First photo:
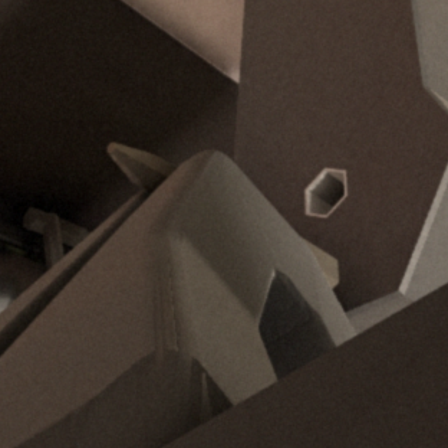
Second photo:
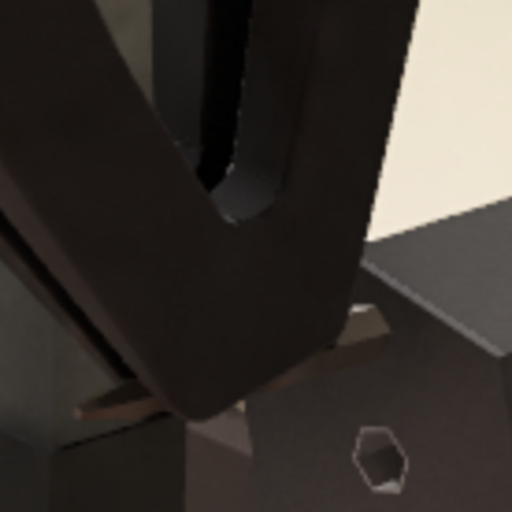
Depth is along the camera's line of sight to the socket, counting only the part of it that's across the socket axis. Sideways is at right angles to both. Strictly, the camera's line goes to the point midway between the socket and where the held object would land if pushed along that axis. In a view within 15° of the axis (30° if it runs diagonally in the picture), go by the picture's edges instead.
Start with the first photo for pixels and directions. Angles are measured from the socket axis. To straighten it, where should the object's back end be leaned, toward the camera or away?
It should be leaned away from the camera.
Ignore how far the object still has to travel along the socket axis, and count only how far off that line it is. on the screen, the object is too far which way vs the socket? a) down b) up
a
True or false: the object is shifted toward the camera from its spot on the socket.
True
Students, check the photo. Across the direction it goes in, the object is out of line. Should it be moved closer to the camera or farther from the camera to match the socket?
Farther
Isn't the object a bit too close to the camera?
Yes
